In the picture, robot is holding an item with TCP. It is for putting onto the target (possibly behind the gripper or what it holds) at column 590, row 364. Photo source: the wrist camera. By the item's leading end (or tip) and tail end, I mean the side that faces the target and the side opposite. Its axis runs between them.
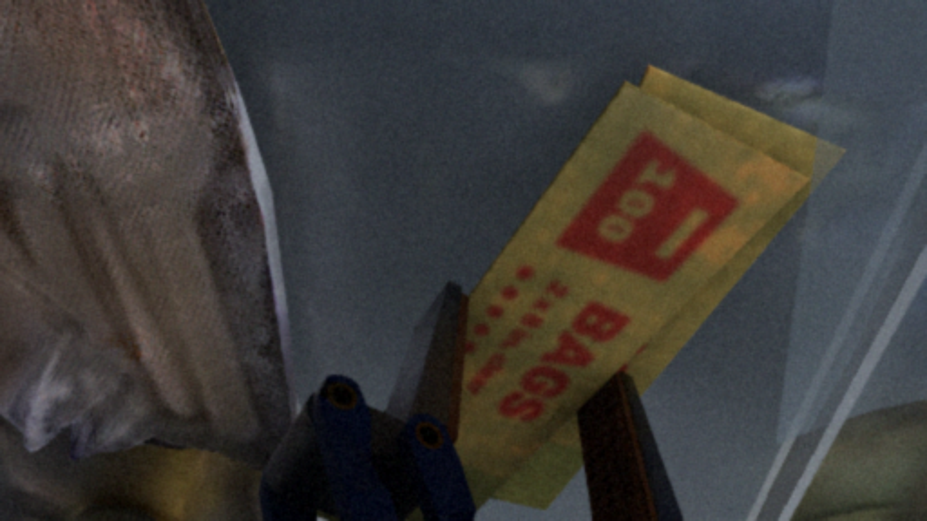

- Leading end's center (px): (505, 379)
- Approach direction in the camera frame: [0.12, -0.61, 0.78]
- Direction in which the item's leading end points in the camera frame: [0.05, -0.52, 0.85]
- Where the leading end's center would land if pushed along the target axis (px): (508, 346)

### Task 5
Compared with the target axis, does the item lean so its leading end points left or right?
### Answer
Left

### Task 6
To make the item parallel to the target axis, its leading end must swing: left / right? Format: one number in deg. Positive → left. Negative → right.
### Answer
-4

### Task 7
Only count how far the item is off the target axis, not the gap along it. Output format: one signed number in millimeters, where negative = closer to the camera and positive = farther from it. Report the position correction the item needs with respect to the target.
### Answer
7.9

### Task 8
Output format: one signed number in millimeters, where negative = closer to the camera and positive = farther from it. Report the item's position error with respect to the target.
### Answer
-7.9

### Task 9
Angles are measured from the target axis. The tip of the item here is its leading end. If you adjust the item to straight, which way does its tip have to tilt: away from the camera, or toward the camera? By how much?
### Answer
Toward the camera, 6 degrees

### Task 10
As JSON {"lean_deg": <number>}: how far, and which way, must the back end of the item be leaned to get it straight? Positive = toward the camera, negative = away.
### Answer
{"lean_deg": -6}
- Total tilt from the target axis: 8°
